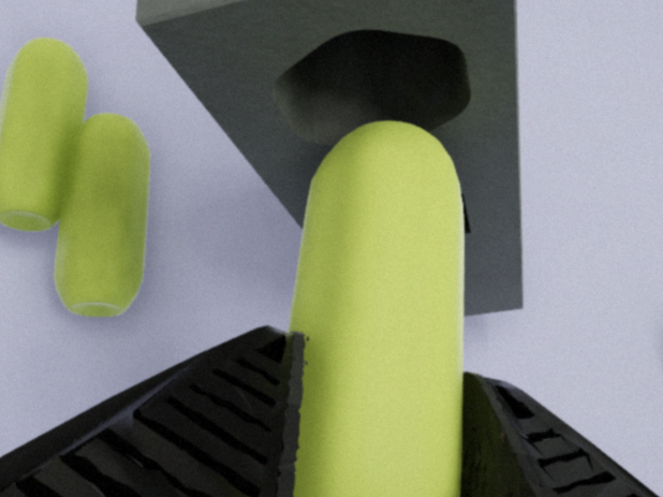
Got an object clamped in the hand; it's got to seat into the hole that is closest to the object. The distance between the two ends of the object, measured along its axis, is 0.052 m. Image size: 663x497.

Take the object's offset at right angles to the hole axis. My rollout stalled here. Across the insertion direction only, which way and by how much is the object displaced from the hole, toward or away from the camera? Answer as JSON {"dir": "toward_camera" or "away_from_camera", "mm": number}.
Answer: {"dir": "away_from_camera", "mm": 8.3}
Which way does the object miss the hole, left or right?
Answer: right
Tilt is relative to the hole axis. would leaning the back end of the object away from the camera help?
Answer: yes
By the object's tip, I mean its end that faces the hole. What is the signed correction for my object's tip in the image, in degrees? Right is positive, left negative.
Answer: -9°
